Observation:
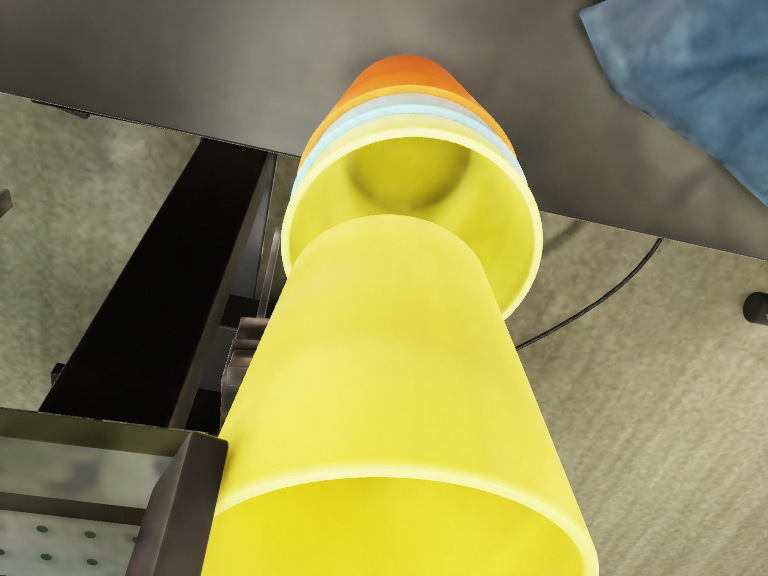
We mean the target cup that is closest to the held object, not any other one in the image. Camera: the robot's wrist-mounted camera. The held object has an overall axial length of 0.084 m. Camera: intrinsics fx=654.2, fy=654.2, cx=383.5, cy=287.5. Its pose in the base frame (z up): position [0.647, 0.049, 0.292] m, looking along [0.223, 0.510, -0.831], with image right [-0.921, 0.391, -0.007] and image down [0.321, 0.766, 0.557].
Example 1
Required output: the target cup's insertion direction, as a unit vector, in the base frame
[0.00, 0.00, -1.00]
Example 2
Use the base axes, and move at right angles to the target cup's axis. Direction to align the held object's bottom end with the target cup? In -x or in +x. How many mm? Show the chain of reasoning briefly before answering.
Move right ≈ 7.2 mm, along [-0.93, 0.36, 0.00]
Move away from the camera ≈ -2.7 mm, along [0.36, 0.93, 0.00]
x: 7.2 × -0.93 + -2.7 × 0.36 = -7.7 mm
Answer: -x, 7.7 mm
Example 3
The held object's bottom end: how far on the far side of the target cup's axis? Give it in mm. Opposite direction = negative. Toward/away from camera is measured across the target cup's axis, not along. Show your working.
Leading end at (387, 292), target cup at (411, 254)
Gap along the axis ≈ 16.3 mm
Pushed straight in, it lands at (387, 262)
Its miss has a component of 7.5 px away from the camera
Scale that way ≈ 2.83 px/mm
Offset = 7.5 / 2.83 = 2.7 mm
Answer: 2.7
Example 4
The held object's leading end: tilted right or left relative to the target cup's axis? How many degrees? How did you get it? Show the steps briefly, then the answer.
Leading end at (387, 292)
50 mm back along its center line: (385, 439)
If it were straight, that would be at (387, 421)
The difference has a component of 2.5 px left
At about 4.49 px/mm, that's 2.5 / 4.49 = 0.6 mm
Its back end leans asin(0.6 / 50) = 1° that way, so its leading end points right
Answer: right, 1 degree
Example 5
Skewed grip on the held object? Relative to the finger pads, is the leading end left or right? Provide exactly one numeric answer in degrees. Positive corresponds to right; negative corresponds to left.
0
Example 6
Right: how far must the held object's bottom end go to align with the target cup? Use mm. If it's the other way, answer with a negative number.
7.2
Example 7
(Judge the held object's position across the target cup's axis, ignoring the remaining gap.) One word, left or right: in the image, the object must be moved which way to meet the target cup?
right
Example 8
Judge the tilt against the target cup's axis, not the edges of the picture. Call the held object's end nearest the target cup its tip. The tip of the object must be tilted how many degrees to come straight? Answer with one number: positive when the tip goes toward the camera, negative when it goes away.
-7°
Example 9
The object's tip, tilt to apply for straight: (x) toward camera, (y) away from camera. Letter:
y
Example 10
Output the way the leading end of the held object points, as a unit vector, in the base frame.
[-0.05, -0.11, -0.99]
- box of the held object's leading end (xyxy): [289, 211, 485, 359]
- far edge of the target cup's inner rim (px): (412, 350)
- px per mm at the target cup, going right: 3.3
